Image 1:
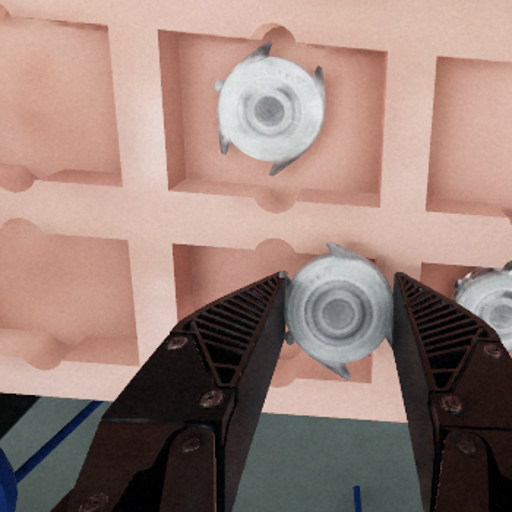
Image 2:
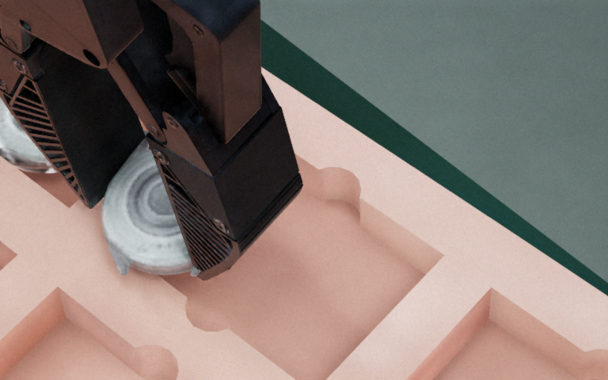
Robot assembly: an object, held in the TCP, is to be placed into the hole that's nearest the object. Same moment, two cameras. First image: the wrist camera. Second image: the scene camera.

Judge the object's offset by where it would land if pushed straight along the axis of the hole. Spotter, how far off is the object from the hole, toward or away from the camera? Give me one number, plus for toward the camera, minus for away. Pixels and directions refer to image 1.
+17.7 mm
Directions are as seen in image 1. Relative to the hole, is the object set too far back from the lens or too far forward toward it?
Too far forward toward the lens, 17.7 mm.
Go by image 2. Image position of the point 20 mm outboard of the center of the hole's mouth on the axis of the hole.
(270, 205)
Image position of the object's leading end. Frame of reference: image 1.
(339, 301)
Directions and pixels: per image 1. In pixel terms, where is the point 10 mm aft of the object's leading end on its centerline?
(338, 313)
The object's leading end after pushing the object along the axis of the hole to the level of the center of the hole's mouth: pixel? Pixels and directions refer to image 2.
(178, 231)
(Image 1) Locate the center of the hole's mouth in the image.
(276, 315)
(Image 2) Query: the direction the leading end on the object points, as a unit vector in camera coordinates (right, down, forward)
[0.16, 0.50, 0.85]
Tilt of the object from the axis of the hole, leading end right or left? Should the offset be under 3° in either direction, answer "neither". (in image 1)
neither
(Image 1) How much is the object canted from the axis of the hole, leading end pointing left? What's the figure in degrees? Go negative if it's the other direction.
-2
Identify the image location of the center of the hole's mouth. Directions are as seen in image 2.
(274, 246)
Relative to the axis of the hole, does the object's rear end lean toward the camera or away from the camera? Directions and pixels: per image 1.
Toward
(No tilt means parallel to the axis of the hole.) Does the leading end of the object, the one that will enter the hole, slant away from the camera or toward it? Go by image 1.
away
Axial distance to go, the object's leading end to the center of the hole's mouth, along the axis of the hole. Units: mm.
8.0 mm
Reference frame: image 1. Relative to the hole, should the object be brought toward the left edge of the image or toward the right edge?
It should be brought toward the left edge.
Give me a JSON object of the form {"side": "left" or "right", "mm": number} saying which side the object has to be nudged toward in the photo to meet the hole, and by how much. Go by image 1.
{"side": "left", "mm": 24.2}
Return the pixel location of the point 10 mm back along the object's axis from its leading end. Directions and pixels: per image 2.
(167, 198)
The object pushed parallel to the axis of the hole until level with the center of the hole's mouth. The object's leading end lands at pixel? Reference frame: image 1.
(340, 289)
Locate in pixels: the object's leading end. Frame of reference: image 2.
(175, 215)
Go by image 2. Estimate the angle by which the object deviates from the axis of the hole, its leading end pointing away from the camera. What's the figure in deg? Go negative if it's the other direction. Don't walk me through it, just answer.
7
